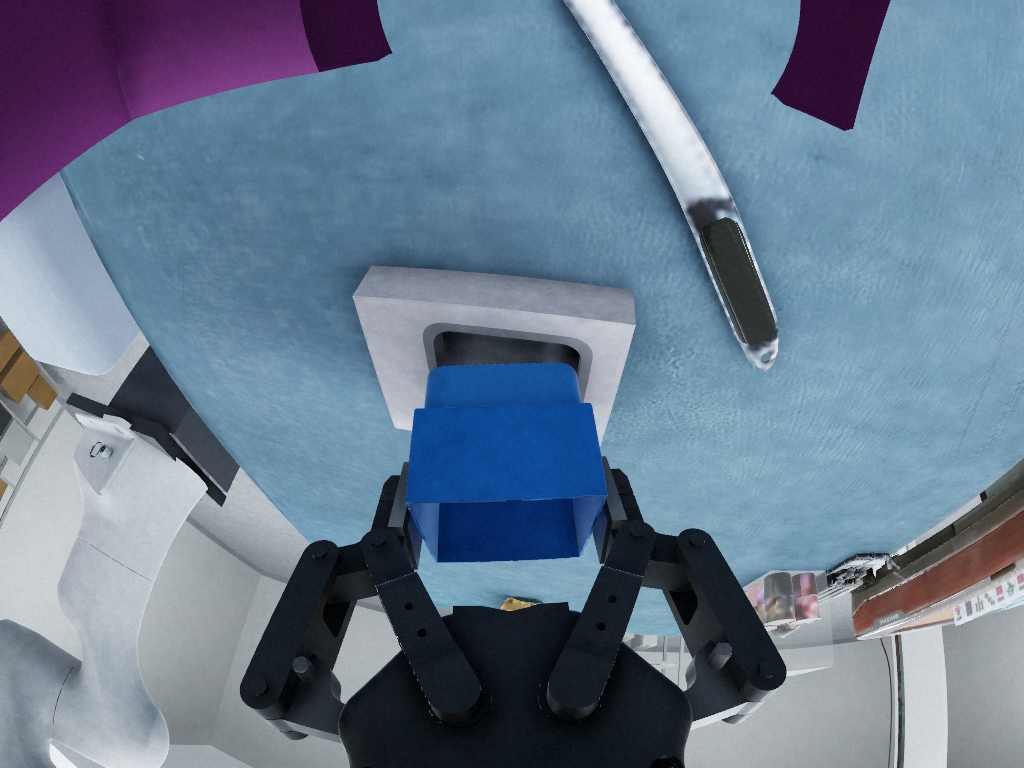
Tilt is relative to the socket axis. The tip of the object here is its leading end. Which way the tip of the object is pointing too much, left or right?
It points too much to the left.
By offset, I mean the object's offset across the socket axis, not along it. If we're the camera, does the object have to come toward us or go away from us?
toward us
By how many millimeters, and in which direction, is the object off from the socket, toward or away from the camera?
3 mm away from the camera
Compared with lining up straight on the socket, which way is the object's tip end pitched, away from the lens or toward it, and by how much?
Away from the lens, 2°
